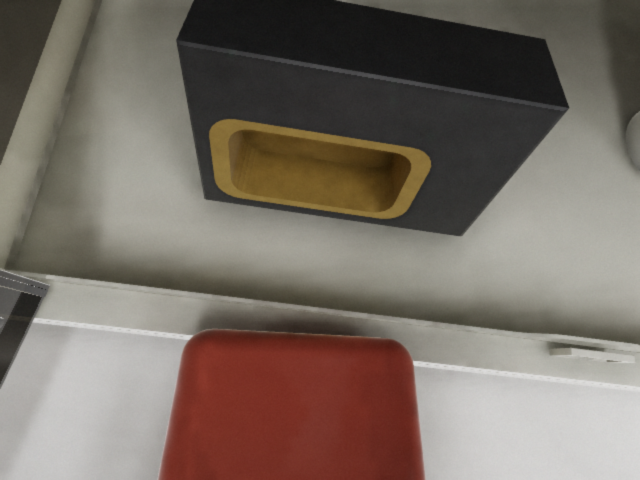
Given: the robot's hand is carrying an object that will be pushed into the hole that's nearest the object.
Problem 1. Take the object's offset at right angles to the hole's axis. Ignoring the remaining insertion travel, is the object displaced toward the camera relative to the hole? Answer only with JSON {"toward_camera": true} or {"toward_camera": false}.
{"toward_camera": false}
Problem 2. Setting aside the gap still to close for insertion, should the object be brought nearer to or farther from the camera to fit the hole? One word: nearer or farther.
nearer
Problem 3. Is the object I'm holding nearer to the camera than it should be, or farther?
It's farther than it should be.
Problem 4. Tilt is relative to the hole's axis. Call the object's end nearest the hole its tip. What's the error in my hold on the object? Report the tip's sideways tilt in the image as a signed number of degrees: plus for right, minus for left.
-4°
